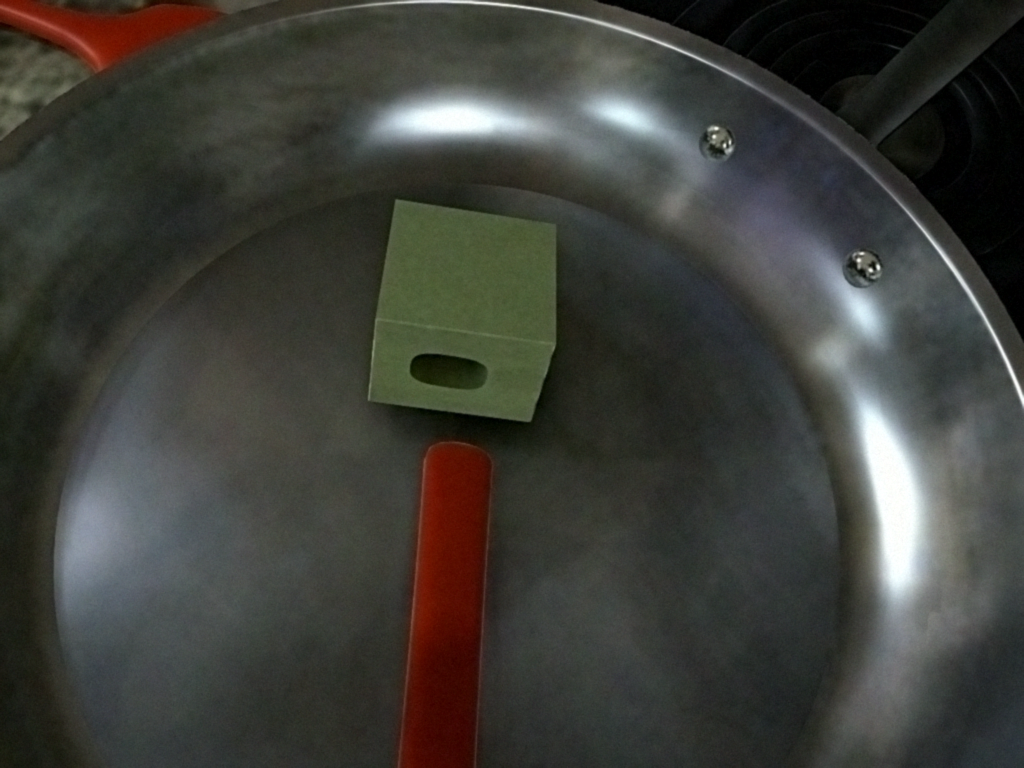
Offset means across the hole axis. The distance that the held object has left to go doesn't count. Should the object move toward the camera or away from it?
away

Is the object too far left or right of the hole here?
right

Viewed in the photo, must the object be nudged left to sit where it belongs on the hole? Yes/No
Yes

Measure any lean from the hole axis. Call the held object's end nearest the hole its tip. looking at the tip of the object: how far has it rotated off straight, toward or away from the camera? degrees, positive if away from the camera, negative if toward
+10°
